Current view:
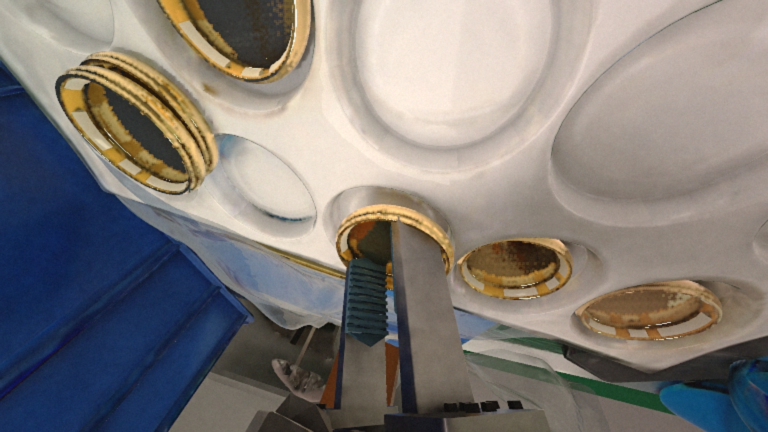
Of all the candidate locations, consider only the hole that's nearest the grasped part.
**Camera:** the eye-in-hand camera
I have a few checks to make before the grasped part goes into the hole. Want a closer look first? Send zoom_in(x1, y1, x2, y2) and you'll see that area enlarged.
zoom_in(300, 70, 570, 340)
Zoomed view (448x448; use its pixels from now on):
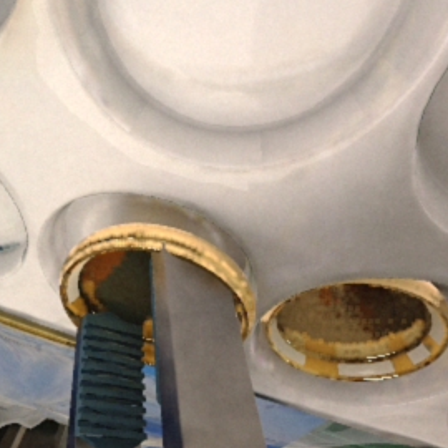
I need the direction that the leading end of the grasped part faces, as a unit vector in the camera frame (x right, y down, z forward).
[0.23, -0.66, 0.71]
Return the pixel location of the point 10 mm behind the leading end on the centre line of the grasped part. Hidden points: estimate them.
(150, 314)
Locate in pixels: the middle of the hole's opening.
(141, 281)
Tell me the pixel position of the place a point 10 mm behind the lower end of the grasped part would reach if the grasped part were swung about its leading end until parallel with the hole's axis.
(150, 314)
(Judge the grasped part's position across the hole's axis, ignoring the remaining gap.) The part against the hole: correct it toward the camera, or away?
away
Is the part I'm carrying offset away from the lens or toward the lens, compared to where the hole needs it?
It's offset toward the lens.
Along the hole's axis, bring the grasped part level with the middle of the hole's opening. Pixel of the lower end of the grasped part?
(162, 272)
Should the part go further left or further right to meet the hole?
left
